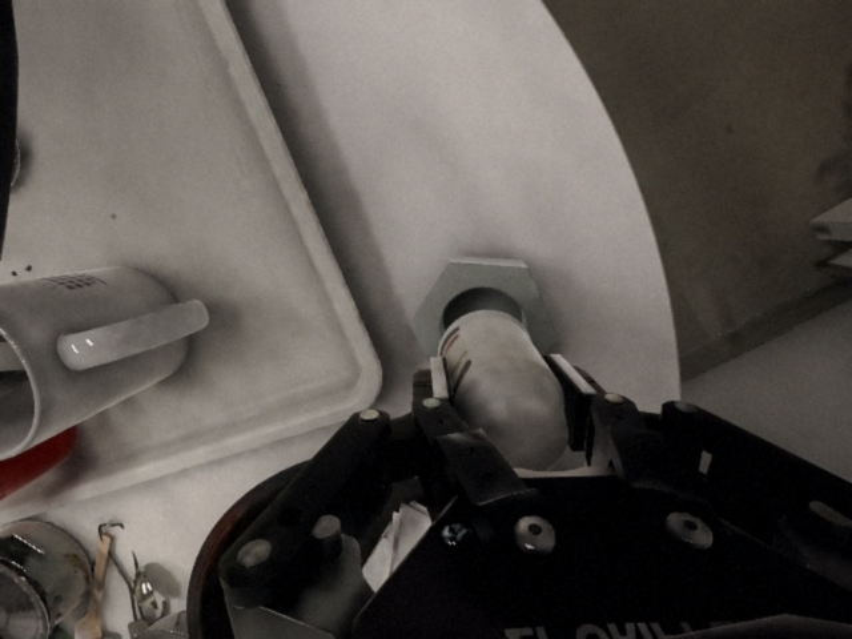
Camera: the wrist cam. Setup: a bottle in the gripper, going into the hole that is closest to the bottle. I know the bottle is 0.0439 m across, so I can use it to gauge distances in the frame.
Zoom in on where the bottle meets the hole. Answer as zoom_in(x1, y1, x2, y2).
zoom_in(310, 220, 580, 490)
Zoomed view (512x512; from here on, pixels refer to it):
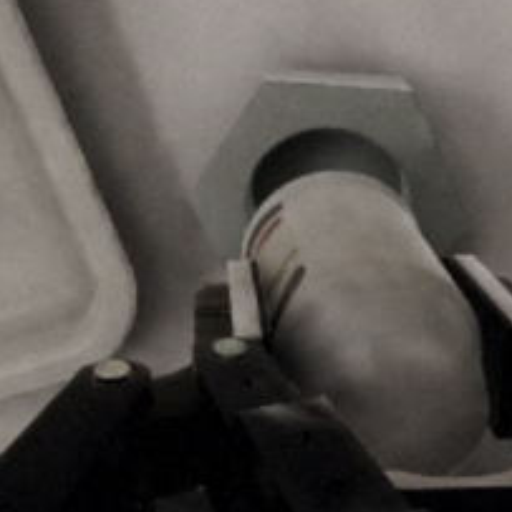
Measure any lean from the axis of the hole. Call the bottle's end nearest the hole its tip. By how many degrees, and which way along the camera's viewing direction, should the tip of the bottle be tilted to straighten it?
4° away from the camera
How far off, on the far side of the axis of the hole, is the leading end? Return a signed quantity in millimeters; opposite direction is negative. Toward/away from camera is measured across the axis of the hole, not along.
4
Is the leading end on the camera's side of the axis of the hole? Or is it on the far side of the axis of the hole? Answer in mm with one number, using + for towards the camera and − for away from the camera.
-4
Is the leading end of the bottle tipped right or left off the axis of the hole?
Left
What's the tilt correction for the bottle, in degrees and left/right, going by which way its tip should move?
9° right
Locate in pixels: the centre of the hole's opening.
(326, 208)
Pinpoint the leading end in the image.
(330, 254)
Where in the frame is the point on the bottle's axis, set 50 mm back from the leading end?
(375, 359)
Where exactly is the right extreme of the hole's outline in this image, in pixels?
(410, 206)
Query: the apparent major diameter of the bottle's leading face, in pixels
179 px
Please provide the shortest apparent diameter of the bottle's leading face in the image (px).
163 px
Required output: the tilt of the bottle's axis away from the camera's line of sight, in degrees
25°
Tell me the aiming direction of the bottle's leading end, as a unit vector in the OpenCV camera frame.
[-0.03, -0.30, 0.95]
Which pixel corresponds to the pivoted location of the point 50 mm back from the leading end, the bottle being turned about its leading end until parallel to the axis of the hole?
(333, 345)
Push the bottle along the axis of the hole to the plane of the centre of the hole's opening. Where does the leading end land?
(329, 223)
